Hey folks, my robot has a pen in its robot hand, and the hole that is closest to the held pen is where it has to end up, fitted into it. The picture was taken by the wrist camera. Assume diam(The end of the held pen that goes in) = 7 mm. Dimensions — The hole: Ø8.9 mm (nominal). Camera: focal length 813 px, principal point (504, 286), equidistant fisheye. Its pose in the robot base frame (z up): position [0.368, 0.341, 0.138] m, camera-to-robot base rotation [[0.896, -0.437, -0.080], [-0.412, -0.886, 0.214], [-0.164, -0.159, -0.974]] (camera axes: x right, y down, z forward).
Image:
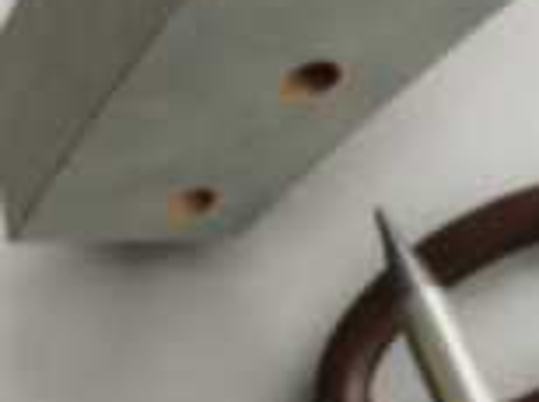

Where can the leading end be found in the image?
(377, 206)
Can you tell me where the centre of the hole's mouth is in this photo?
(310, 81)
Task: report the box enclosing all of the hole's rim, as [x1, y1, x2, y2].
[280, 61, 340, 100]
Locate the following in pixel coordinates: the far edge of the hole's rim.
(316, 95)
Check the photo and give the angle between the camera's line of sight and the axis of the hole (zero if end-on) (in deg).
59
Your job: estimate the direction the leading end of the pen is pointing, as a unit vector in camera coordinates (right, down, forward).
[-0.42, -0.87, 0.26]
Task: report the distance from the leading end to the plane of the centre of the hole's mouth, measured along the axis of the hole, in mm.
21
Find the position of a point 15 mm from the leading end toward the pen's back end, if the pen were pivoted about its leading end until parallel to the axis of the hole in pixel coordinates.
(422, 308)
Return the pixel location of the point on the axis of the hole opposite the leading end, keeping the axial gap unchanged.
(364, 211)
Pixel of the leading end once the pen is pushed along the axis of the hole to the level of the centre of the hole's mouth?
(323, 76)
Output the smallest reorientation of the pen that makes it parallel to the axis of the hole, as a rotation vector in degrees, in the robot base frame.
[3, 0, -1]
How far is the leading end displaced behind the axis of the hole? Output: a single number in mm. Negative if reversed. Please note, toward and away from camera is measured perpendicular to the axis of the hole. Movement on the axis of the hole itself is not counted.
0
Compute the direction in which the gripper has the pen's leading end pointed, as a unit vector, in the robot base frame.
[-0.02, 1.00, -0.05]
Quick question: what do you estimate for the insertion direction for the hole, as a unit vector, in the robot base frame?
[0.00, 1.00, 0.00]
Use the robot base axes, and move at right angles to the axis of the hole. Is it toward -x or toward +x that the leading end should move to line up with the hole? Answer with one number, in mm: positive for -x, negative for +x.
2
